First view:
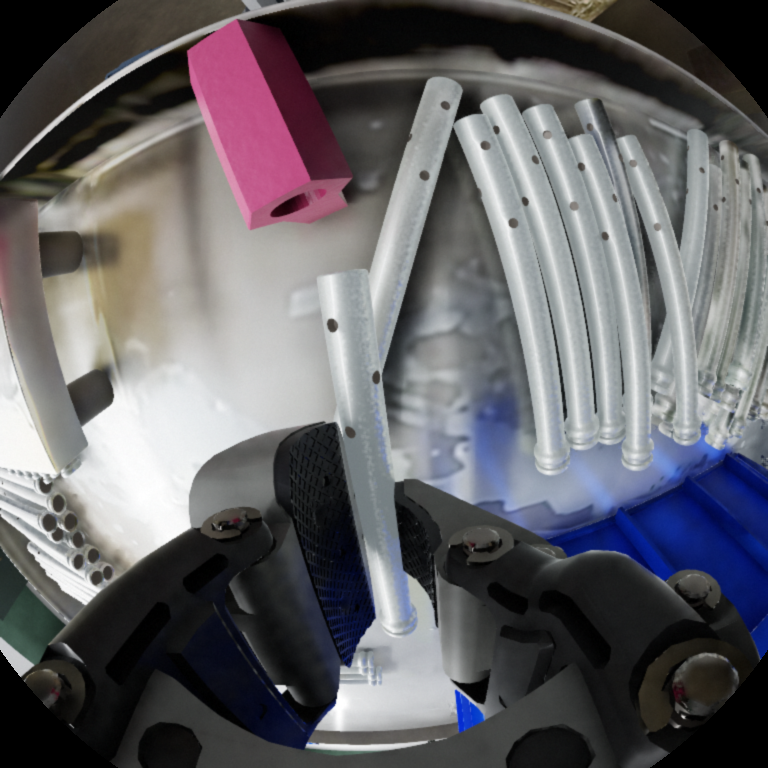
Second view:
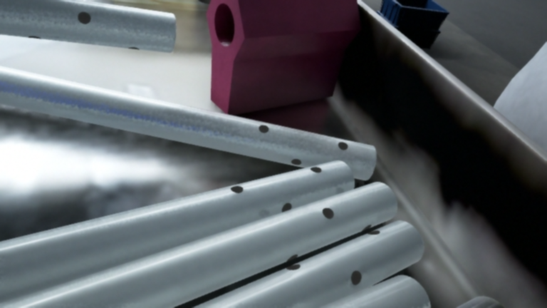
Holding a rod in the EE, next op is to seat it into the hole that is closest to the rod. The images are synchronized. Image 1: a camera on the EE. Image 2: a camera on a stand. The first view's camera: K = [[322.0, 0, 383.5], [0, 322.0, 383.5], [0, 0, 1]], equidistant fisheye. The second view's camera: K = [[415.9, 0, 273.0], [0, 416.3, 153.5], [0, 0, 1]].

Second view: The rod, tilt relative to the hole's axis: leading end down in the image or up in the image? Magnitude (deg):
10.6° down

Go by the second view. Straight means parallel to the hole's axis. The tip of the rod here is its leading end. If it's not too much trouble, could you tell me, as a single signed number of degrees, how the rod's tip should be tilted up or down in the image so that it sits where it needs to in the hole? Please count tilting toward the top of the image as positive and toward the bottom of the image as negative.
+10.6°

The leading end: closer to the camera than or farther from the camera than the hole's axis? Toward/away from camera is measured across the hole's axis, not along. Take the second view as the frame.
Closer

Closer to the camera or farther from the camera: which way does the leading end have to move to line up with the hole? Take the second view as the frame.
Farther

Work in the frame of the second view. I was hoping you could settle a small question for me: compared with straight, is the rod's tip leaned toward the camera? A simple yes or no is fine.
Yes
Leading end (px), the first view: [342, 272]
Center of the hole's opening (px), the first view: [298, 203]
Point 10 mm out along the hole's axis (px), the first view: [316, 243]
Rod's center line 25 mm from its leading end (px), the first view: [357, 382]
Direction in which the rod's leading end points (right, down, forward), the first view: [-0.12, -0.95, -0.30]
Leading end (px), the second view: [173, 33]
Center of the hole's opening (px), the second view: [224, 25]
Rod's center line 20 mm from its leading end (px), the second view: [98, 24]
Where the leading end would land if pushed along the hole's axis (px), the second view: [227, 30]
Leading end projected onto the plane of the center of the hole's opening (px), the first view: [309, 198]

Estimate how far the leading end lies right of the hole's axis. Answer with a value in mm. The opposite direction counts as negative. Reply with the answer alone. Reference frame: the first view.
+2.5

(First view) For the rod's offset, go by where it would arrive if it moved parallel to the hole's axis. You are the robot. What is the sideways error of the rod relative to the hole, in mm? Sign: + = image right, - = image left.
+2.5 mm
